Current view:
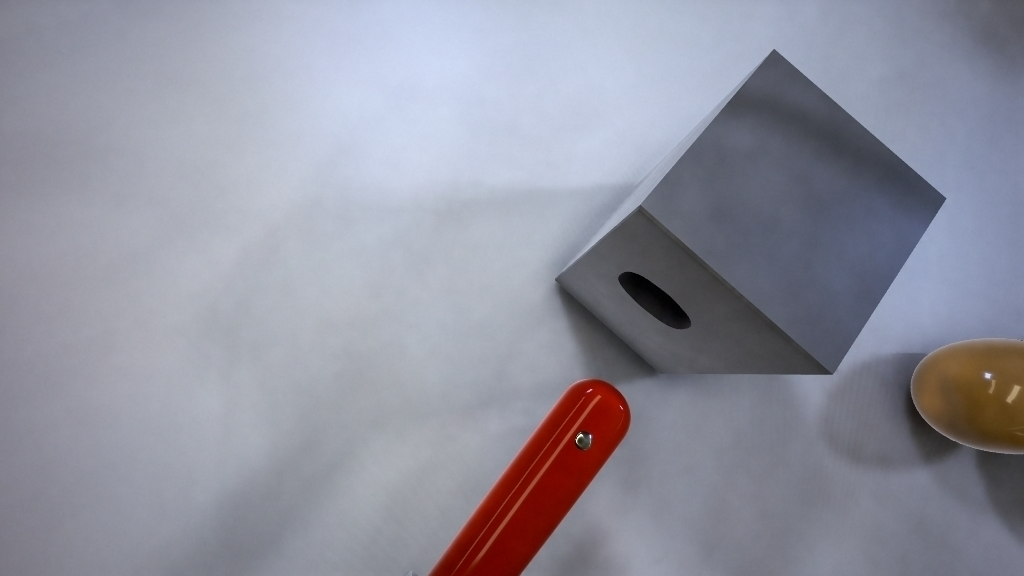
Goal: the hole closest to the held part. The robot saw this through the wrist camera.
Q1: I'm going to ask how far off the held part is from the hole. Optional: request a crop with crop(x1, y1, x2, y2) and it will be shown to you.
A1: crop(440, 140, 860, 560)
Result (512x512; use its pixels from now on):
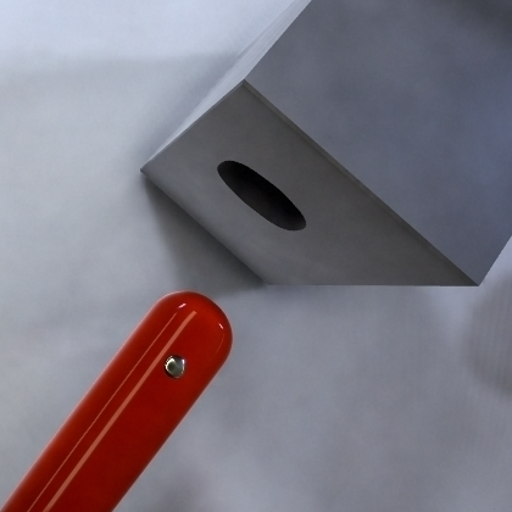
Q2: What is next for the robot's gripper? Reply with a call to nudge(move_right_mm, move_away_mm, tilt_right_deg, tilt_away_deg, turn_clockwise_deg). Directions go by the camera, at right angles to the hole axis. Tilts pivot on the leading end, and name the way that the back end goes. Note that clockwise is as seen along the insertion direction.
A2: nudge(-6.2, 3.9, -1, 0, 0)
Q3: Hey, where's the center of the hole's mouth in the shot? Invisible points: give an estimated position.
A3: (260, 196)
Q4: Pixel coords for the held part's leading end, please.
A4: (212, 301)
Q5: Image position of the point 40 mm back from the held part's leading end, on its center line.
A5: (97, 453)
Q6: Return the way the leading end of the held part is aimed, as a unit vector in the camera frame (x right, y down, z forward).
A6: [0.64, -0.73, 0.22]
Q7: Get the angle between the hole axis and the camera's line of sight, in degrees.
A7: 67.3°
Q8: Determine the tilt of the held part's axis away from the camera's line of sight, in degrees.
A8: 78.8°
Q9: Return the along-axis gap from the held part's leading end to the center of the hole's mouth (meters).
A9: 0.0287 m
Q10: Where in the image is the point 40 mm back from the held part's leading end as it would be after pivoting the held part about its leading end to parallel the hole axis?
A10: (95, 451)
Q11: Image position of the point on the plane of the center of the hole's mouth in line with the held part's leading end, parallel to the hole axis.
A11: (286, 206)
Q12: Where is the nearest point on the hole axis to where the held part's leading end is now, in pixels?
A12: (188, 287)
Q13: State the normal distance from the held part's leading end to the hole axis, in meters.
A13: 0.0073 m
